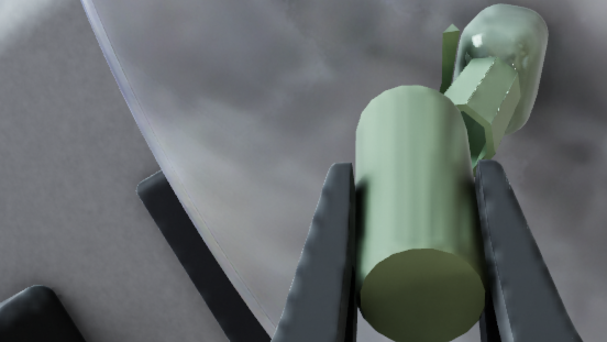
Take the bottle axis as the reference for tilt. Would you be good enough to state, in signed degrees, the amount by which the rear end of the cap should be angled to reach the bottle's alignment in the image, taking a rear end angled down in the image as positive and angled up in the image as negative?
-10.5°
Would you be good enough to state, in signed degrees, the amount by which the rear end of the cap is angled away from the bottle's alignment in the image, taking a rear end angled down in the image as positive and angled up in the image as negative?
+10.5°
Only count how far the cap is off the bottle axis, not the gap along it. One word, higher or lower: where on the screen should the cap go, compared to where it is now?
lower
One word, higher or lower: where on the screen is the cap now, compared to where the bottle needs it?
higher
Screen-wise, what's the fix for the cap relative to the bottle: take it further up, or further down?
Take it further down on the screen.
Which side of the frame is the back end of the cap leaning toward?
Right
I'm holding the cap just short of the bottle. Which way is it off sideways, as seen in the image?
Left.
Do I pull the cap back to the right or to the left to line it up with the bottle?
right
